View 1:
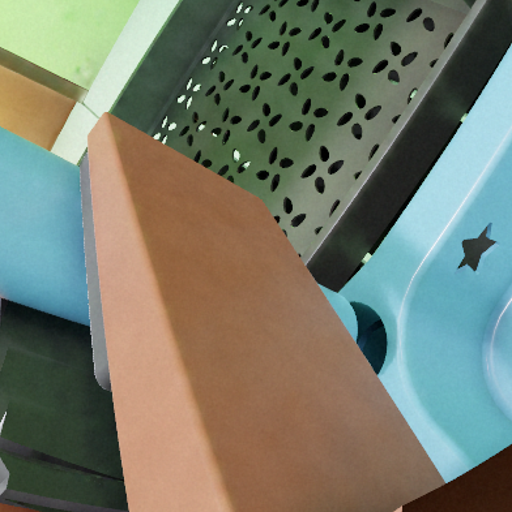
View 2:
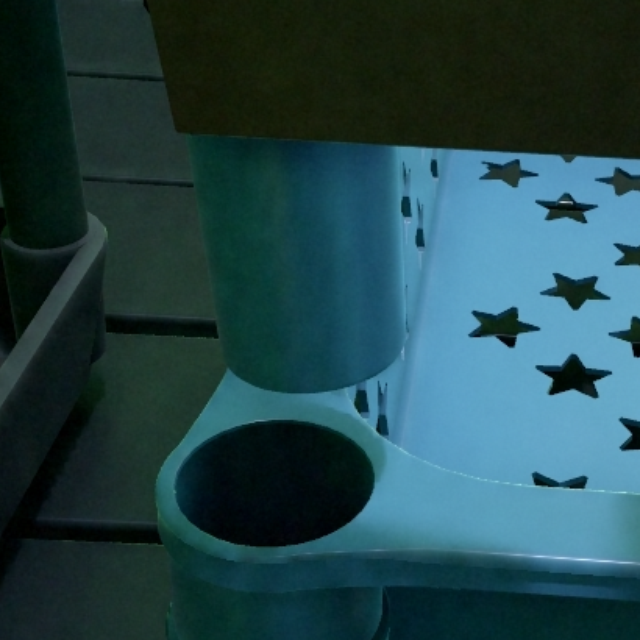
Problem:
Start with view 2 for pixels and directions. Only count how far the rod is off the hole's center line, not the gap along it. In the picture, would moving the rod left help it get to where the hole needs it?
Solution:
Yes
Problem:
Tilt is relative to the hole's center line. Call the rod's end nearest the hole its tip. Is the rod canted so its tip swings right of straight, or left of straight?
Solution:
Right
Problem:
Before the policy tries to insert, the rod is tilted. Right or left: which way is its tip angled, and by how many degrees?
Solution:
Right, 4 degrees
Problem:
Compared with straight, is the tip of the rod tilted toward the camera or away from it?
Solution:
The tip is tilted 2° toward the camera.
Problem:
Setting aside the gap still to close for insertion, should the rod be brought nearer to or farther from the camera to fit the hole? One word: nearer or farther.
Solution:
nearer
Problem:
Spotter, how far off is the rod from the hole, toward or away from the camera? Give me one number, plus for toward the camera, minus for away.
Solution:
-2 mm
